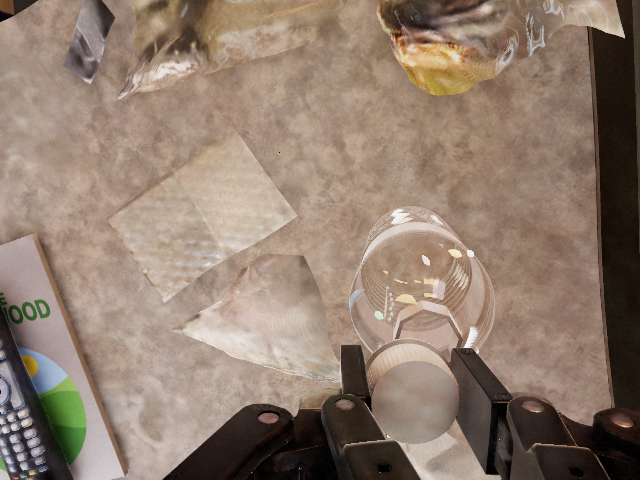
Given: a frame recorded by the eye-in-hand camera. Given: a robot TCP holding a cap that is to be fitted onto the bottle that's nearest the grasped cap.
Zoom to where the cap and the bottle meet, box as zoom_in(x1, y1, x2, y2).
zoom_in(340, 260, 530, 450)
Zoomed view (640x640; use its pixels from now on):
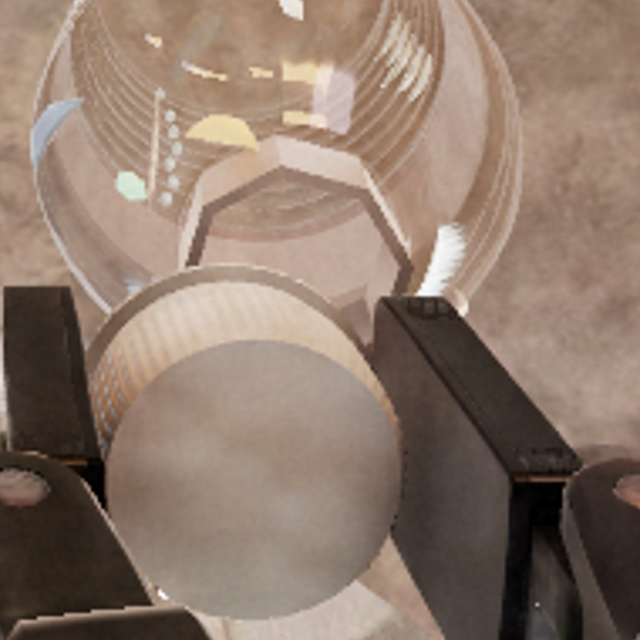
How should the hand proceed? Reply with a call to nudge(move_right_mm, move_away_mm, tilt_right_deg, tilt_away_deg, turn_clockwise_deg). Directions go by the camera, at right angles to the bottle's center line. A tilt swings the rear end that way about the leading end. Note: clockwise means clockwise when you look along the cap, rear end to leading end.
nudge(8.7, -8.1, -9, 1, 0)
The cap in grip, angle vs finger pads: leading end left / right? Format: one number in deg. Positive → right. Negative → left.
+0.4
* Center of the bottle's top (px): (295, 276)
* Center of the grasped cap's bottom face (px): (223, 410)
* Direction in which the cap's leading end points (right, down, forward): [0.00, -0.12, 0.99]
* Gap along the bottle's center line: 13.6 mm
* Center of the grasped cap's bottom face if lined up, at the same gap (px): (304, 327)
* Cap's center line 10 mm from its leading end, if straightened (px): (226, 458)
